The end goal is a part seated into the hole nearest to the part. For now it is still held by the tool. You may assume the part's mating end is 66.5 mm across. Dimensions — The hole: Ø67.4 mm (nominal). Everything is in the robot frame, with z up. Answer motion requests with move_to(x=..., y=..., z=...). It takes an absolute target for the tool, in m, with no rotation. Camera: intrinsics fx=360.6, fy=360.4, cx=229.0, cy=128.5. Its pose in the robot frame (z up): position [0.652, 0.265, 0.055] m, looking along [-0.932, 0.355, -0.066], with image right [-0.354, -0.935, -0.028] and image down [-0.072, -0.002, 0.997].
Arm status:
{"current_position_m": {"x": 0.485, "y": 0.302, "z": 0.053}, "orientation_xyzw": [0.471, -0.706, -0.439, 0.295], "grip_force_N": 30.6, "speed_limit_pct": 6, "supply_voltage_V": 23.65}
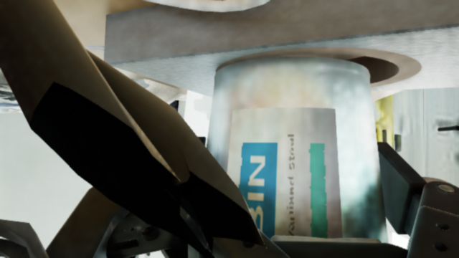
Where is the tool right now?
{"x": 0.485, "y": 0.302, "z": 0.053}
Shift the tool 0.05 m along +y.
move_to(x=0.485, y=0.352, z=0.053)
